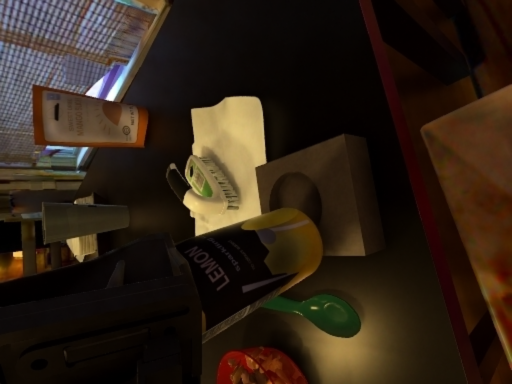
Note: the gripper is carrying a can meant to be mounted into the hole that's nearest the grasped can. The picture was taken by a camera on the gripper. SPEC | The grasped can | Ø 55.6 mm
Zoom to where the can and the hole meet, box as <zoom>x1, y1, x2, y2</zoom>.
<zoom>140, 90, 400, 350</zoom>
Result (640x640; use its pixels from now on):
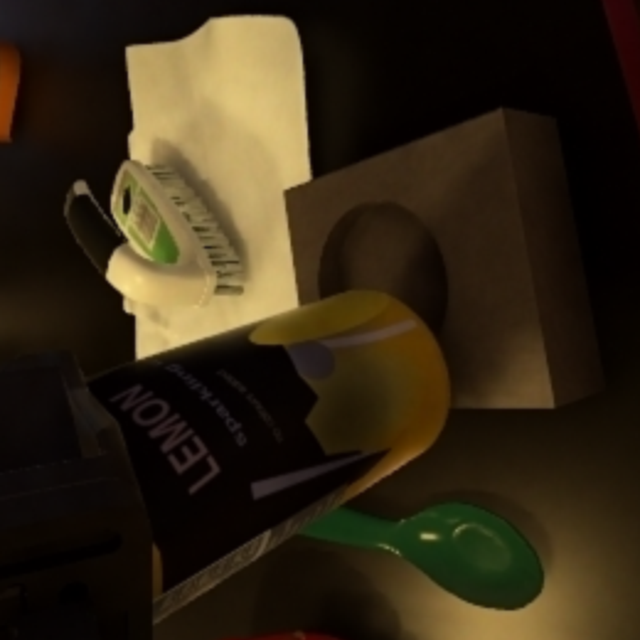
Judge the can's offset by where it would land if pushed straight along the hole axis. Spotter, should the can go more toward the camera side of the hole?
No
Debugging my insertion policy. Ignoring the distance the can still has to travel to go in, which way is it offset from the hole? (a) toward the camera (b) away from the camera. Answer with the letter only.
a
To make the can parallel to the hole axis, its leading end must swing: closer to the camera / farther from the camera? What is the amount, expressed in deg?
1 degree closer
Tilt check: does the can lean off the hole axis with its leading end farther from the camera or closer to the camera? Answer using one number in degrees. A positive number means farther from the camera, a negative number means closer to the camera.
1
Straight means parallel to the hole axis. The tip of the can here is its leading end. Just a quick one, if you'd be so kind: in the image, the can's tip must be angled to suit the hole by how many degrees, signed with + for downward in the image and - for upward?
+9°
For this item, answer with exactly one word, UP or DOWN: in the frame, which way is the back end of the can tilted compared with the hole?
DOWN
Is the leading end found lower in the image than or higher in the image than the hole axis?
Lower
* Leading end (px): [391, 366]
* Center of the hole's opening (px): [376, 286]
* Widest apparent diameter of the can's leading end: 144 px
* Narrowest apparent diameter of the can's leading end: 103 px
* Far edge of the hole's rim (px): [319, 298]
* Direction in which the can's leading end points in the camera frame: [0.72, -0.18, 0.67]
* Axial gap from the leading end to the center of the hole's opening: 4.5 mm
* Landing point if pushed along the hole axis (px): [400, 364]
